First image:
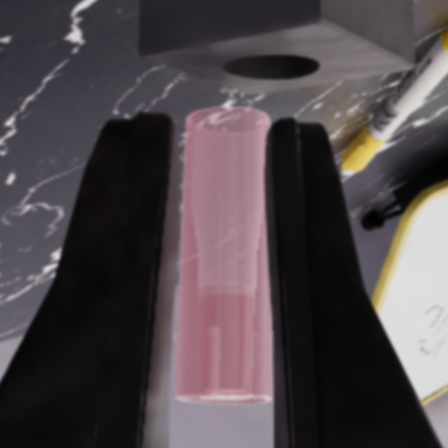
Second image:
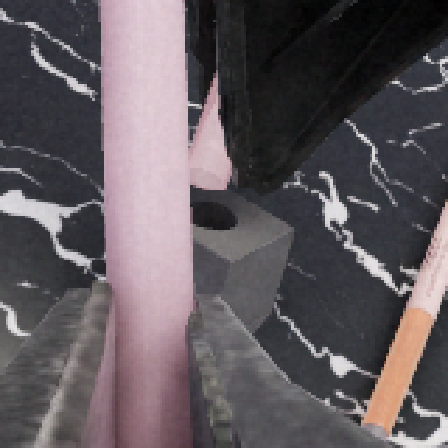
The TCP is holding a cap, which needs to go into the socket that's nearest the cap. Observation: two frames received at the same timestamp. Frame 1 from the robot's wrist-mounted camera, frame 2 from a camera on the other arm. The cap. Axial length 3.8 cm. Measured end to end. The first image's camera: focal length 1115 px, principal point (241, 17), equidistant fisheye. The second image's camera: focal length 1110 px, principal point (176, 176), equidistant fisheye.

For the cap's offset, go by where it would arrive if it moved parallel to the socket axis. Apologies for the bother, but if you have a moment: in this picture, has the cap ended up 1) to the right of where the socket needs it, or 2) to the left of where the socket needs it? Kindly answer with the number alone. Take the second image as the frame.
2
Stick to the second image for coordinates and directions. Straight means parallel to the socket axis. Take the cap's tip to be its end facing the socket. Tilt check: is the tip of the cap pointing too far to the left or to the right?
left
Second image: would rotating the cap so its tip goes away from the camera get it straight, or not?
yes
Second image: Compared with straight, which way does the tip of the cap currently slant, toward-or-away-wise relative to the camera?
Toward the camera
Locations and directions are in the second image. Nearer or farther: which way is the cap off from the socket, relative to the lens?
Farther
